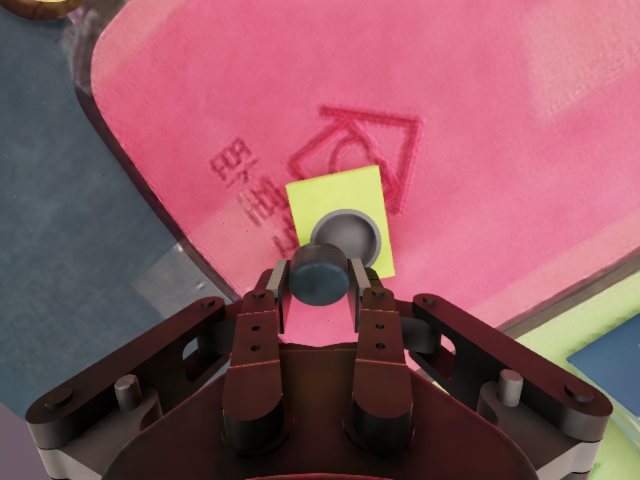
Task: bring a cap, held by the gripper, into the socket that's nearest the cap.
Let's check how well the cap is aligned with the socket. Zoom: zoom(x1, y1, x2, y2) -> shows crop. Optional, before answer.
zoom(240, 140, 450, 350)
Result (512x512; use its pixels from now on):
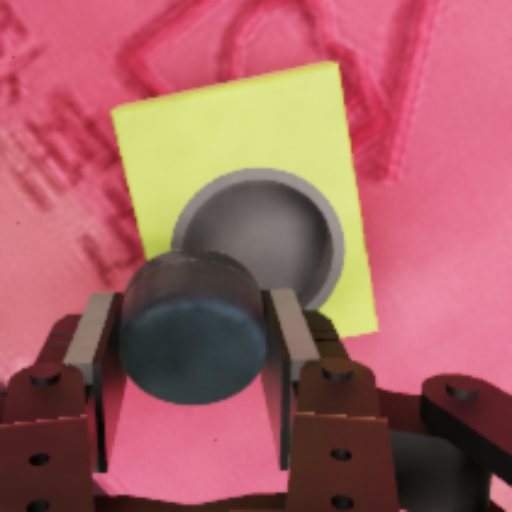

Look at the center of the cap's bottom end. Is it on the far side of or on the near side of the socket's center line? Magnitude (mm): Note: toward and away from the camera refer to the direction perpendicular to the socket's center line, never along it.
7 mm to the far side

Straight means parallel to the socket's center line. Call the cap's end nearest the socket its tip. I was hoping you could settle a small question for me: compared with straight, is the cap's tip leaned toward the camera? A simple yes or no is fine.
Yes
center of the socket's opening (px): [257, 253]
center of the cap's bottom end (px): [192, 303]
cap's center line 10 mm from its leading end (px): [192, 333]
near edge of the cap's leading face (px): [186, 246]
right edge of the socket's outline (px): [333, 248]
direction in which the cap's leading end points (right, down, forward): [-0.01, -0.57, 0.82]
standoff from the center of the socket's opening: 10 mm
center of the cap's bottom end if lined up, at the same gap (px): [260, 267]
